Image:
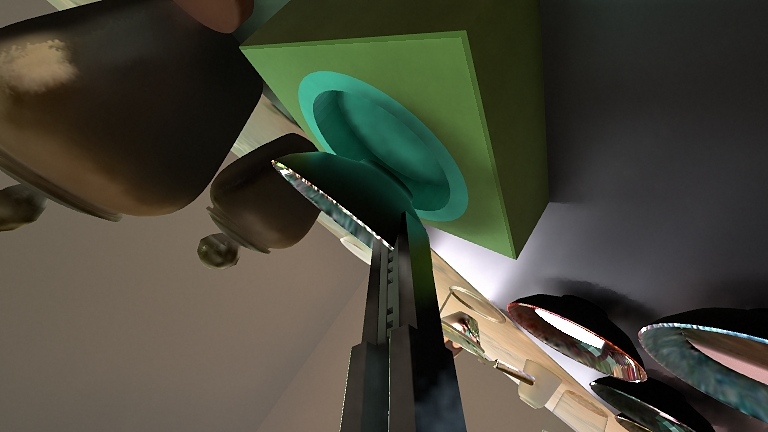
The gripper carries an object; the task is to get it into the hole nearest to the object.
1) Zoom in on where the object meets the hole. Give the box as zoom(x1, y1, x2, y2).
zoom(250, 10, 550, 310)
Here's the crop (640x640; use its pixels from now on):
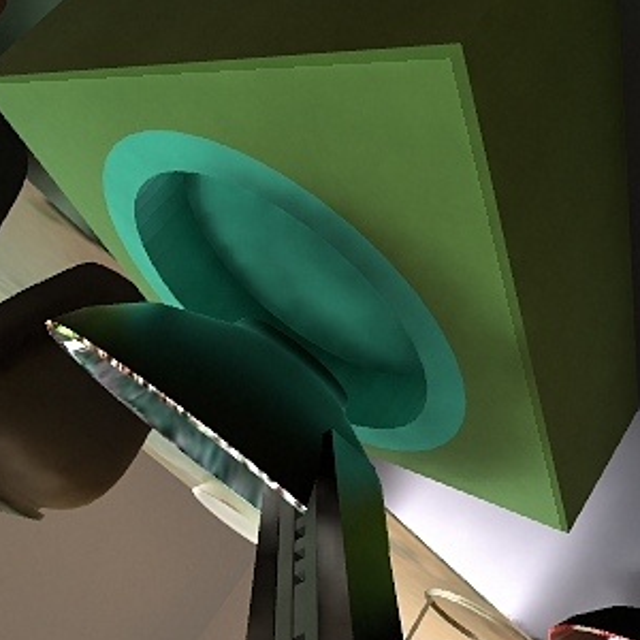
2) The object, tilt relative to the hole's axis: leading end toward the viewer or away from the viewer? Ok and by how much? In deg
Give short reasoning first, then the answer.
If it were straight, the object would be seen about 68° from end-on
It's seen about 76° from end-on
Its rear end leans 76 - 68 = 8° away from the viewer, so its leading end points toward the viewer
Answer: toward, 8°
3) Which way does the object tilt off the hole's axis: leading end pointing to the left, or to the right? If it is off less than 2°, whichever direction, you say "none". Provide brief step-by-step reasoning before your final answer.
Leading end at [293, 363]
20 mm back along its center line: [235, 436]
If it were straight, that would be at [238, 436]
The difference has a component of 1.5 px to the left
At about 4.85 px/mm, that's 1.5 / 4.85 = 0.3 mm
Its rear end leans asin(0.3 / 20) = 1° that way, so its leading end points to the right
Answer: none
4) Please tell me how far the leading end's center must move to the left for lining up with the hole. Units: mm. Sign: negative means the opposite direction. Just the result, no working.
9.2
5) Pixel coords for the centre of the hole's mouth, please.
[274, 317]
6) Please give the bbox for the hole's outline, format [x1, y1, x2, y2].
[134, 172, 426, 429]
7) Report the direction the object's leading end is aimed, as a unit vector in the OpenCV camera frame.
[0.61, -0.78, 0.16]
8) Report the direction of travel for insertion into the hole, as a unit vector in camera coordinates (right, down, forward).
[0.57, -0.77, 0.28]
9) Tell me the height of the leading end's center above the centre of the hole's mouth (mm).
3.9 mm
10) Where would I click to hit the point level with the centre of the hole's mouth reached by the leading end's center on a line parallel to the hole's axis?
[304, 350]
